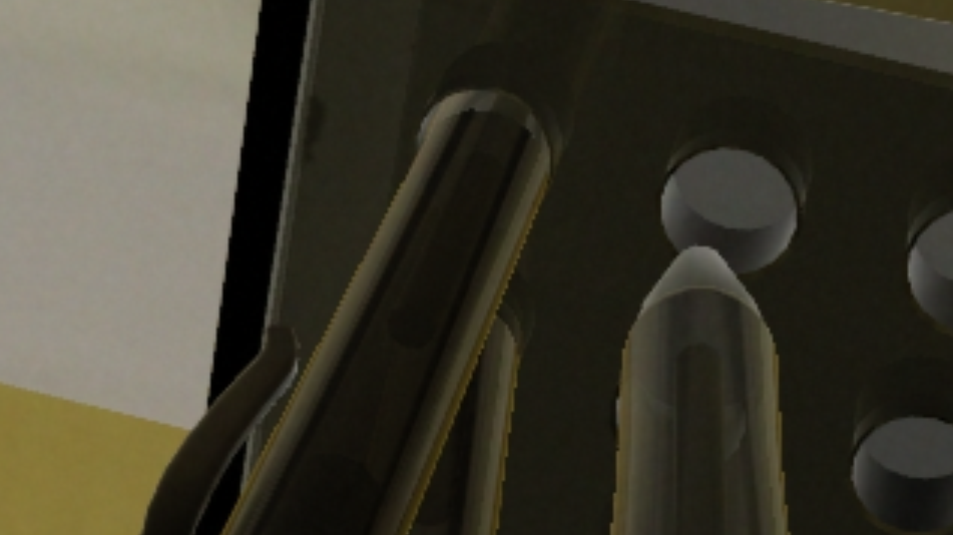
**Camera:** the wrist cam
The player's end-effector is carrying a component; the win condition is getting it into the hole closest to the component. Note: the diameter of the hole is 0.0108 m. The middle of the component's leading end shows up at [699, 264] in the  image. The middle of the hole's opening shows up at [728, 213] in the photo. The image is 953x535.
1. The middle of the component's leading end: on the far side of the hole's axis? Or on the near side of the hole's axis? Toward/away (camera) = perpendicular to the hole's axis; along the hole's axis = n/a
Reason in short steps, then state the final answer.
Leading end at [699, 264], hole at [728, 213]
Gap along the axis ≈ 19.5 mm
Pushed straight in, it lands at [725, 169]
Its miss has a component of 41.5 px to the near side
Scale that way ≈ 11.65 px/mm
Offset = 41.5 / 11.65 = 3.6 mm
Final answer: near side
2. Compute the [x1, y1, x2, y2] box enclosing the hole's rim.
[661, 149, 795, 275]
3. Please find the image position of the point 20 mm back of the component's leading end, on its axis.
[699, 382]
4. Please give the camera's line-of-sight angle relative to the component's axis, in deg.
23
